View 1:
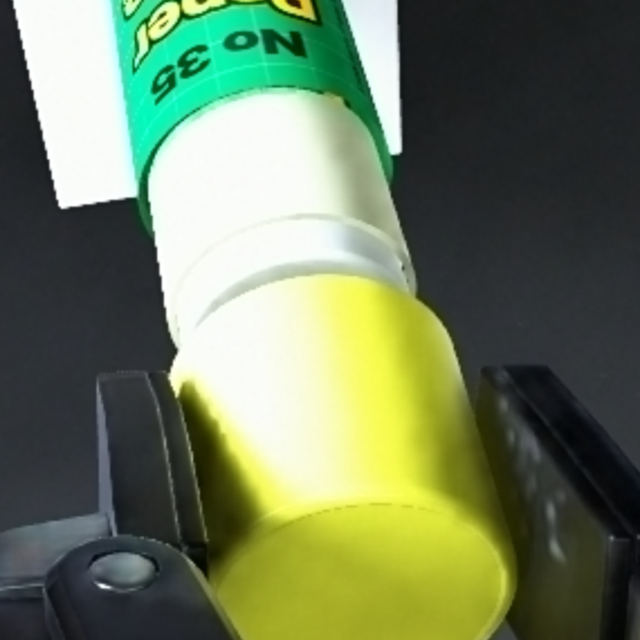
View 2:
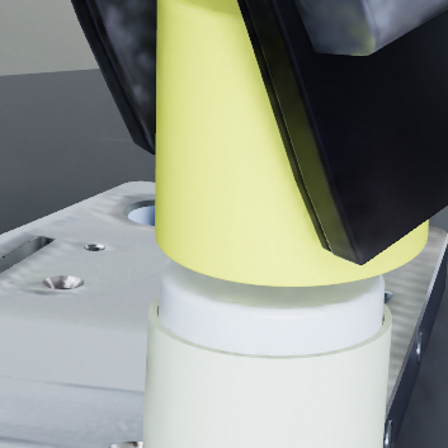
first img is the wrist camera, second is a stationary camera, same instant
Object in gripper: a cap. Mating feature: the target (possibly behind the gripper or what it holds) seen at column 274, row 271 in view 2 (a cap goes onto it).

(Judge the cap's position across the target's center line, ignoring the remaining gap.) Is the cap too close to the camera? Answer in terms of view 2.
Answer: No.
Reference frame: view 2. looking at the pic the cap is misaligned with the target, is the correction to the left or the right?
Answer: to the left
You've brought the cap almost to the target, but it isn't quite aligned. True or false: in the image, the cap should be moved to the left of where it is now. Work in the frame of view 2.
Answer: True
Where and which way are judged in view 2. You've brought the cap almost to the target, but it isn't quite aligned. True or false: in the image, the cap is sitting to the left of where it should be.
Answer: False
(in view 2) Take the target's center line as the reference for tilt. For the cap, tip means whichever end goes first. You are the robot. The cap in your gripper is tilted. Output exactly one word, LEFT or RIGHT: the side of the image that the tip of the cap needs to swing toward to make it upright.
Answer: LEFT
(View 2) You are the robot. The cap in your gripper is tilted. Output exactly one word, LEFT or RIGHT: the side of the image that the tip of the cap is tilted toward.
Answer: RIGHT
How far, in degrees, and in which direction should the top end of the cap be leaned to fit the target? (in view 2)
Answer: 2.1° to the right
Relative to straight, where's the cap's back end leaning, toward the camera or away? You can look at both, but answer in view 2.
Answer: It's leaning toward the camera.
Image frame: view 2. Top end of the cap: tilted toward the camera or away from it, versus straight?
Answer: Toward
